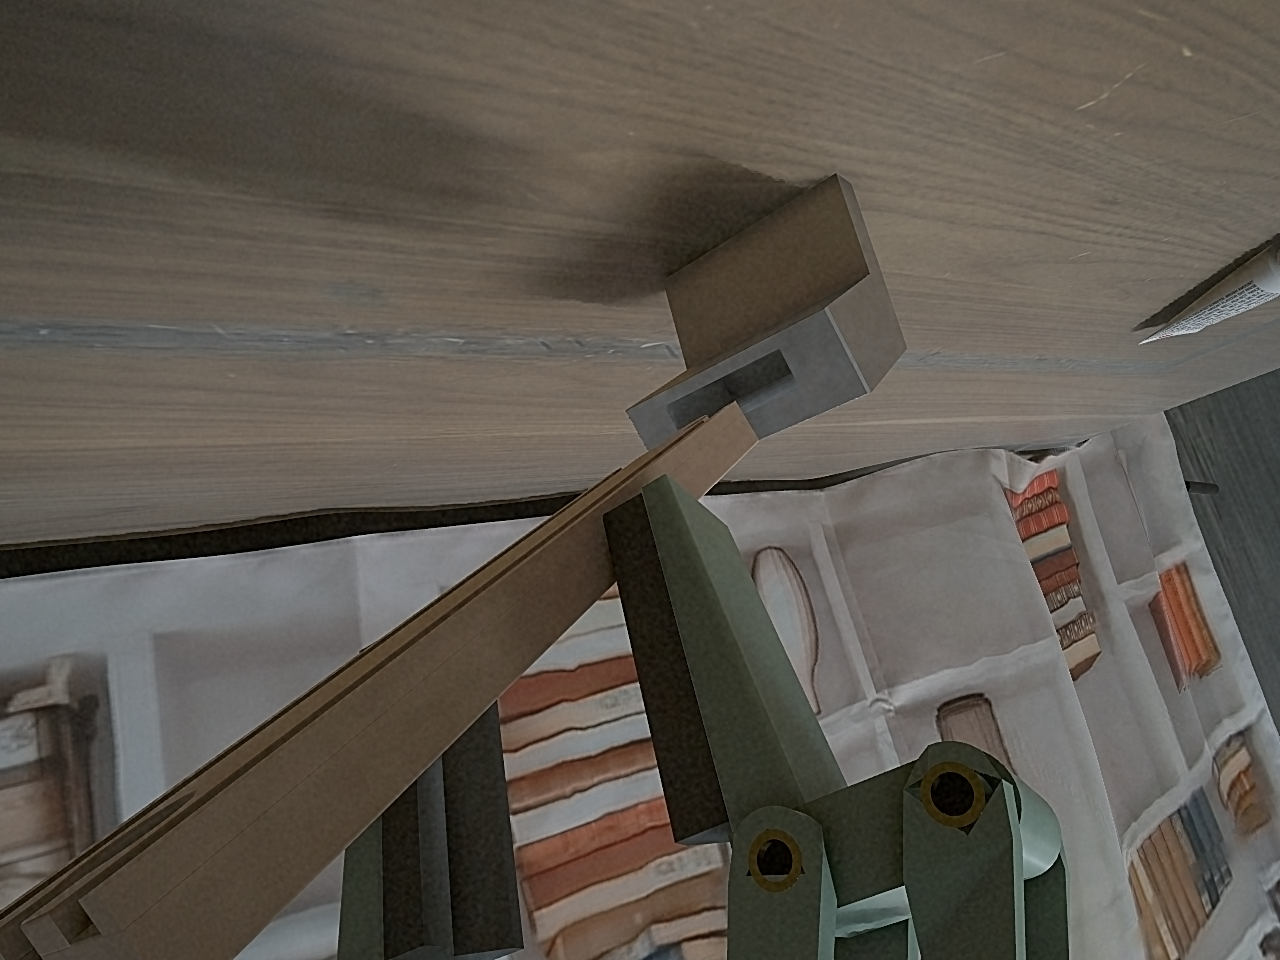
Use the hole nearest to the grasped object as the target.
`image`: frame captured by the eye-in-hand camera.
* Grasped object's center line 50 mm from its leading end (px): [623, 505]
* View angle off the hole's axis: 29 degrees
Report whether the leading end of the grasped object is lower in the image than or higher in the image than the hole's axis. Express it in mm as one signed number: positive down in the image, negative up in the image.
4.3
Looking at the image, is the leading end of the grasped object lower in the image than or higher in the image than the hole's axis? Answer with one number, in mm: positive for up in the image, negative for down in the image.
-4.3
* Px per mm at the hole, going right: 3.4
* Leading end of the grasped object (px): [705, 438]
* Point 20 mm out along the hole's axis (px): [699, 421]
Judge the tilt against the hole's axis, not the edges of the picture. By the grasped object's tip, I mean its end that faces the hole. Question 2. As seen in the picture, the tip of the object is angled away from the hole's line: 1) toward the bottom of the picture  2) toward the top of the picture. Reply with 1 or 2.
1
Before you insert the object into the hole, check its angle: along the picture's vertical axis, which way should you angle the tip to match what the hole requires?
Up
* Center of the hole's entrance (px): [728, 397]
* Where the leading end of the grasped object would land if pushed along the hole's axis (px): [734, 413]
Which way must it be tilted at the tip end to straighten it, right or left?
right
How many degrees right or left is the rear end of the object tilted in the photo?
4° right.
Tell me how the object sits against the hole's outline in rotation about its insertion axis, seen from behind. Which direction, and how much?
Counterclockwise, 4 degrees
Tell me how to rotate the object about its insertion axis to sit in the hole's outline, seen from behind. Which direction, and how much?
Clockwise, 4 degrees
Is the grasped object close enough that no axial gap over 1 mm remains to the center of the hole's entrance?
No
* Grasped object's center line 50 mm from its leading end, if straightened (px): [609, 520]
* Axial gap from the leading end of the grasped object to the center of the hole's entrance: 20.0 mm
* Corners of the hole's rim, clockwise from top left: [664, 406], [779, 348], [800, 388], [683, 441]
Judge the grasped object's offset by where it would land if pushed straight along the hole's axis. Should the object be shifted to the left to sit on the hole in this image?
Yes
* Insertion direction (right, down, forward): [0.47, -0.38, 0.80]
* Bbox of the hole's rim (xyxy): [664, 348, 800, 441]
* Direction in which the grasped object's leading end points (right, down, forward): [0.41, -0.32, 0.86]
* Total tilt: 6 degrees
